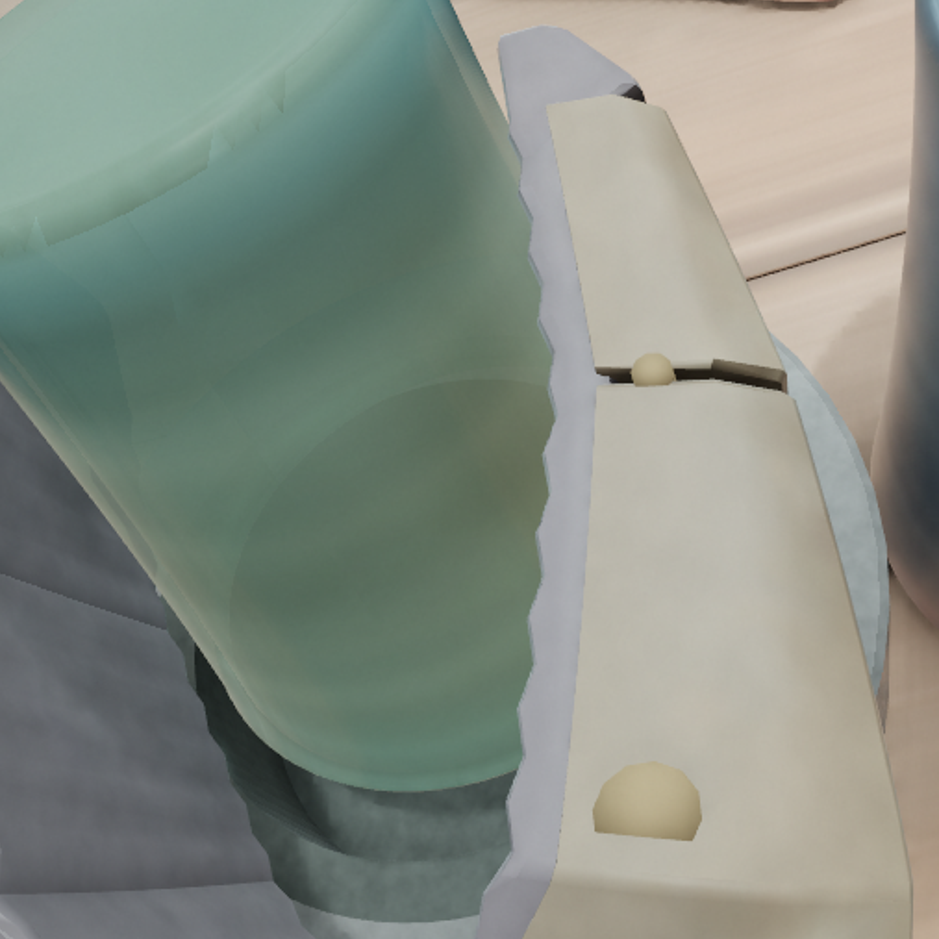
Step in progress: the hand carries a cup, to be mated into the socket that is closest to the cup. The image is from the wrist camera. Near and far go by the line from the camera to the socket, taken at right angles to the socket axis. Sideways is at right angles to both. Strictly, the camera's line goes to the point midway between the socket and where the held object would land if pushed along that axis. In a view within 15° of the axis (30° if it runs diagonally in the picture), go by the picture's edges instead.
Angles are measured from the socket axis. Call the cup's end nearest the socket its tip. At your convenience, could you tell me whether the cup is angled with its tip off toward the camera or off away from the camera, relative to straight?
Toward
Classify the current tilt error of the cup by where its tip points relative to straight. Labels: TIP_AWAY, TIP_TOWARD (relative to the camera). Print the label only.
TIP_TOWARD
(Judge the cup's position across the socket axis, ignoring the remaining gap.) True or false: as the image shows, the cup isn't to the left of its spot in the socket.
True
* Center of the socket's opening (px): (426, 601)
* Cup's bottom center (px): (447, 553)
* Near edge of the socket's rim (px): (588, 792)
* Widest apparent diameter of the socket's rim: 529 px
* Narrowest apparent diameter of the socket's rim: 446 px
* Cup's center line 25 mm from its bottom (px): (375, 440)
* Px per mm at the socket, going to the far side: 6.1
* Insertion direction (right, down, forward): [0.44, 0.63, 0.64]
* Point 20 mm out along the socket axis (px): (370, 539)
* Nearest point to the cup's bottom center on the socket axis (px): (409, 582)
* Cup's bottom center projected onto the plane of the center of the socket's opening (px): (463, 572)
